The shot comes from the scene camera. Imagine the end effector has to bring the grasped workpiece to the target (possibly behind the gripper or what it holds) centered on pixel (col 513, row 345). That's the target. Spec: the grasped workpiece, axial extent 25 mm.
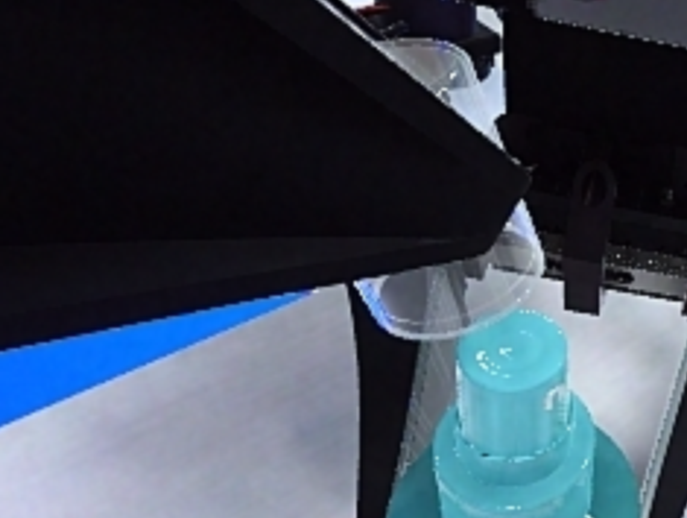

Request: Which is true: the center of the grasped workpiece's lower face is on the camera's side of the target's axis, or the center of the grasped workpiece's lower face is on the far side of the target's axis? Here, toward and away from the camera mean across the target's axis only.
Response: far side
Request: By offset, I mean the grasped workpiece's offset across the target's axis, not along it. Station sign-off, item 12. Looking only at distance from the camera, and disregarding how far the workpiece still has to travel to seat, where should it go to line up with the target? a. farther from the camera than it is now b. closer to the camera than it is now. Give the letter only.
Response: b
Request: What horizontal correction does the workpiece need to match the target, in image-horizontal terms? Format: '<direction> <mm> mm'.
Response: right 6 mm
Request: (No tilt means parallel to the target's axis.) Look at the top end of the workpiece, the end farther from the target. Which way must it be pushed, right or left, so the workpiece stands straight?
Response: Right
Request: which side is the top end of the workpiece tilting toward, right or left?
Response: left
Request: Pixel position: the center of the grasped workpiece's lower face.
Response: (460, 277)
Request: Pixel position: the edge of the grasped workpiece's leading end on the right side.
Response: (543, 255)
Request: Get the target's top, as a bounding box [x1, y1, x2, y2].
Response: [455, 306, 568, 389]
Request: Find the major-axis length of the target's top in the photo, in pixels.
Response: 113 px
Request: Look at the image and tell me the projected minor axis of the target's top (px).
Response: 82 px
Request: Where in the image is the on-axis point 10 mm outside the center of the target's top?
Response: (510, 292)
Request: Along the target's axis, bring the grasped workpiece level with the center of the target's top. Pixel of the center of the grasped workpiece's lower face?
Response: (468, 334)
